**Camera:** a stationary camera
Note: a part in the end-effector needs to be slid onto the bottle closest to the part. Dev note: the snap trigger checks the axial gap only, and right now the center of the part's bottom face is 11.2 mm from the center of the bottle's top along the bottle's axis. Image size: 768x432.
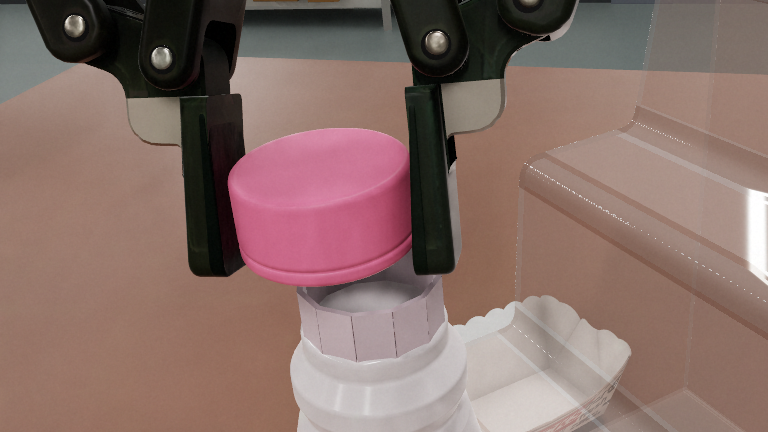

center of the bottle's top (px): (368, 273)
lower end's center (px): (330, 239)
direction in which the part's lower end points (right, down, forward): [0.11, 0.88, 0.47]
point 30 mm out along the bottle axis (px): (354, 154)
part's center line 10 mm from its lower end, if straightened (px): (325, 199)
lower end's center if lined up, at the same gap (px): (363, 231)

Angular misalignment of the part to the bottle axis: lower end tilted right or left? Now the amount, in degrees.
1 degree right

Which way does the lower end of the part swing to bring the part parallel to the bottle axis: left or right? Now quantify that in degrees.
1 degree left

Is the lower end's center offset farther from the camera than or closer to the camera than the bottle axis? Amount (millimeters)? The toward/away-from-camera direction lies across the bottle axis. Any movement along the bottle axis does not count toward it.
2 mm closer

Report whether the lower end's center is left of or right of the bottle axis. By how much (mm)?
8 mm left

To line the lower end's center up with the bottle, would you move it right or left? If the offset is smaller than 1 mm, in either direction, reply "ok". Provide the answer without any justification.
right
